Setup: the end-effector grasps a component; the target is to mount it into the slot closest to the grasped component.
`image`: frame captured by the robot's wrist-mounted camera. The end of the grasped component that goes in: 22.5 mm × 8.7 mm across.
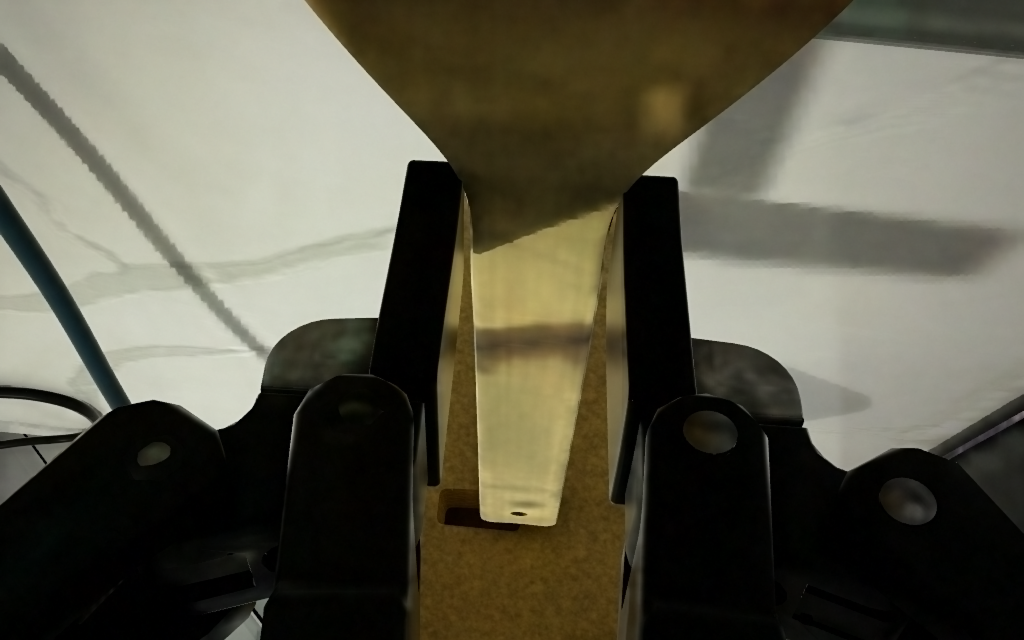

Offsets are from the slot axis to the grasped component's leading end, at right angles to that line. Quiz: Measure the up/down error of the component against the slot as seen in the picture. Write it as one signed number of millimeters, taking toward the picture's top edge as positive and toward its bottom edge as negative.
-1.1 mm
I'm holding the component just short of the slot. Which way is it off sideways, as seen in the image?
Right.
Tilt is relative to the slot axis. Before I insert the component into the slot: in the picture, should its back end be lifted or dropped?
Dropped
